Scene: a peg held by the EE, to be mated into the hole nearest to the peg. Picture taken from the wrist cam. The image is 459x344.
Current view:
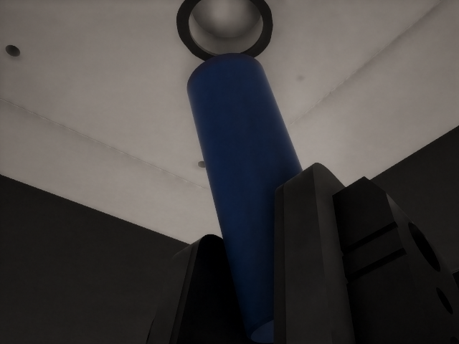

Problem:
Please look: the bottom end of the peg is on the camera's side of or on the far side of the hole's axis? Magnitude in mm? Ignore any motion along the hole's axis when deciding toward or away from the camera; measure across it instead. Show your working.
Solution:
Leading end at (225, 82), hole at (225, 26)
Gap along the axis ≈ 19.6 mm
Pushed straight in, it lands at (228, 26)
Its miss has a component of 0.9 px towards the camera
Scale that way ≈ 3.79 px/mm
Offset = 0.9 / 3.79 = 0.2 mm
Answer: camera's side, 0.2 mm
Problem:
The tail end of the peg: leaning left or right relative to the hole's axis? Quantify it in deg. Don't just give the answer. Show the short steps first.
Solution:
Leading end at (225, 82)
30 mm back along its center line: (264, 208)
If it were straight, that would be at (220, 205)
The difference has a component of 43.9 px right
At about 6.08 px/mm, that's 43.9 / 6.08 = 7.2 mm
Its tail end leans asin(7.2 / 30) = 14° that way, so its leading end points left
Answer: right, 14°
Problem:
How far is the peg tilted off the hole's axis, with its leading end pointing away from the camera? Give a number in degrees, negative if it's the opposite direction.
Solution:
-3
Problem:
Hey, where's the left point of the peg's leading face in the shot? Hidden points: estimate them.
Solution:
(186, 87)
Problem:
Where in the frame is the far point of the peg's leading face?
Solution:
(224, 110)
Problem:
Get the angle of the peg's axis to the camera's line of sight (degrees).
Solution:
46°
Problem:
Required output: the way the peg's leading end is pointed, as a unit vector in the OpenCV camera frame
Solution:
[-0.22, -0.80, 0.55]
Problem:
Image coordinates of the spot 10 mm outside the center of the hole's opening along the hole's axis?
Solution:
(224, 54)
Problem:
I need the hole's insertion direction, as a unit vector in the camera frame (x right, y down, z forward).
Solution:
[0.02, -0.78, 0.62]
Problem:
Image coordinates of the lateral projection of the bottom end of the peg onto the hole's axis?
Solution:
(223, 83)
